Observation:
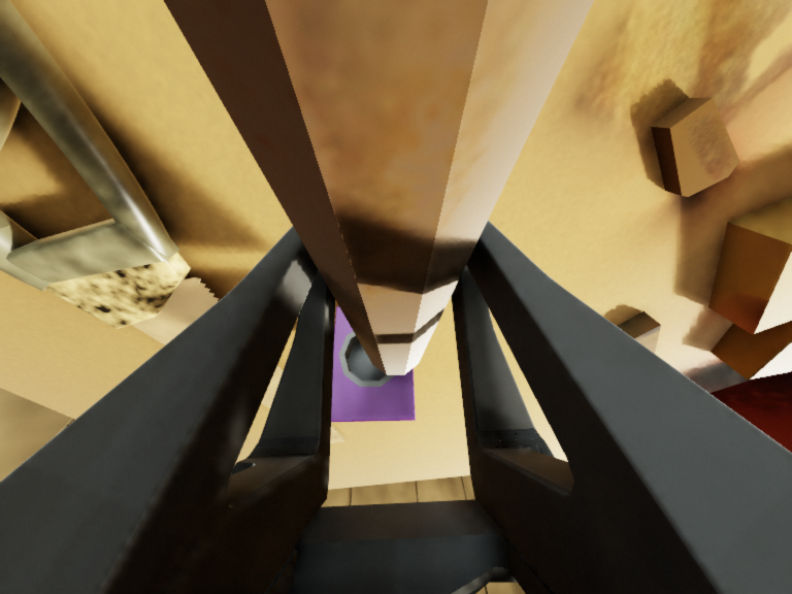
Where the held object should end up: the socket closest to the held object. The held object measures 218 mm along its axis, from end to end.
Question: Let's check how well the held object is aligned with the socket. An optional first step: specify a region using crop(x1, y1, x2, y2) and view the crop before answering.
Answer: crop(270, 230, 450, 410)
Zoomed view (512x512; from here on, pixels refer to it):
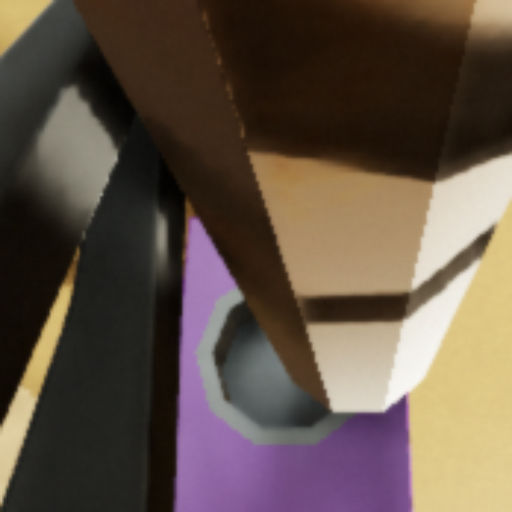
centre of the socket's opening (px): (288, 352)
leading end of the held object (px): (356, 336)
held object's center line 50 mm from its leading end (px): (354, 268)
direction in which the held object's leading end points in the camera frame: [0.00, 0.42, 0.91]
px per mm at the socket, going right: 4.0

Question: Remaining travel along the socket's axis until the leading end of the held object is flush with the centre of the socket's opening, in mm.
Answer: Unclear when looking along the axis: roughly 4 to 22 mm. A look from the side would settle it.
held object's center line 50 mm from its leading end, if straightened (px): (378, 270)
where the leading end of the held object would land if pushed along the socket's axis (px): (352, 348)

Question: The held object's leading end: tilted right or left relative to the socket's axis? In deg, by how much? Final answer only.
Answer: right, 5°

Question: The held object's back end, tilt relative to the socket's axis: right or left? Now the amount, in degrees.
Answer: left, 5°
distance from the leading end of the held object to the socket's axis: 16.2 mm
